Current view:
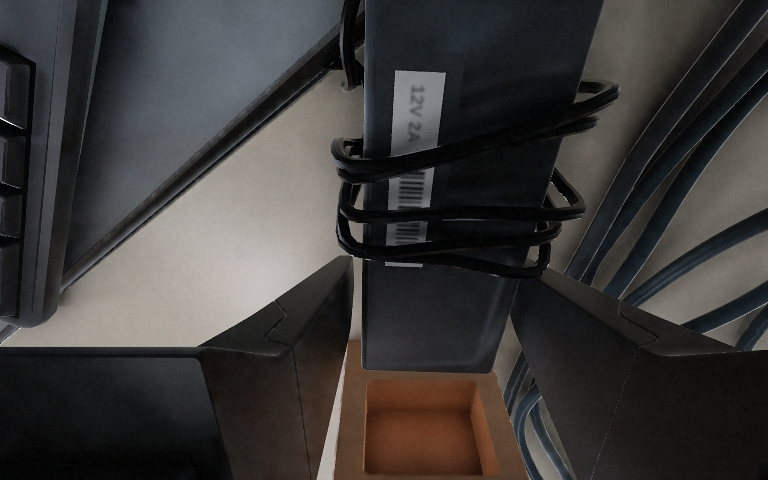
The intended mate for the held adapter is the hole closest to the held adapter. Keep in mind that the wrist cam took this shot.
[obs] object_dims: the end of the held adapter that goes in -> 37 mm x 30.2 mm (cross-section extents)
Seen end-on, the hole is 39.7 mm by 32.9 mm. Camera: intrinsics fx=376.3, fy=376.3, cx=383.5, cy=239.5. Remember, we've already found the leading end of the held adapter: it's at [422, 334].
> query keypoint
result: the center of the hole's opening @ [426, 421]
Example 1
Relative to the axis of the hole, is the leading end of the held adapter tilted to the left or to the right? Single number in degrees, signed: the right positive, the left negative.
-2
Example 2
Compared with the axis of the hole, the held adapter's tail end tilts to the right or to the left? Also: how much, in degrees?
2 degrees right
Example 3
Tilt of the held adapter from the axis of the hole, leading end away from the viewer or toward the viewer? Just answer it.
away
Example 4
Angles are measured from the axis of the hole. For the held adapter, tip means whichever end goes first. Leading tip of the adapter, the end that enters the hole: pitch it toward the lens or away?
Toward the lens
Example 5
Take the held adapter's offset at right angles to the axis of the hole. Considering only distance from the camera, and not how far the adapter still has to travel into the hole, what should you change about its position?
Move it closer to the camera
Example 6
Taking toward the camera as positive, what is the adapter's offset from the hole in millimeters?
-10.5 mm
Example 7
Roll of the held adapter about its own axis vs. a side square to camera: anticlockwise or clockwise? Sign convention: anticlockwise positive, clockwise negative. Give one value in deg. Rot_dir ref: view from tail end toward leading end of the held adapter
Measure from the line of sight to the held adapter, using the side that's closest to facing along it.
10
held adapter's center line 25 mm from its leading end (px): [431, 271]
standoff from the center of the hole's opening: 27.4 mm
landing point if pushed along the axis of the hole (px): [416, 392]
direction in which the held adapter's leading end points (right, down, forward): [-0.04, 0.84, 0.54]
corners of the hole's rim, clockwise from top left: [366, 379], [476, 380], [501, 475], [362, 474]
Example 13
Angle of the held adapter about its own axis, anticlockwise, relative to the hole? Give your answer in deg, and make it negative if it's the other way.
-1
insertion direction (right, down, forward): [-0.02, 0.86, 0.50]
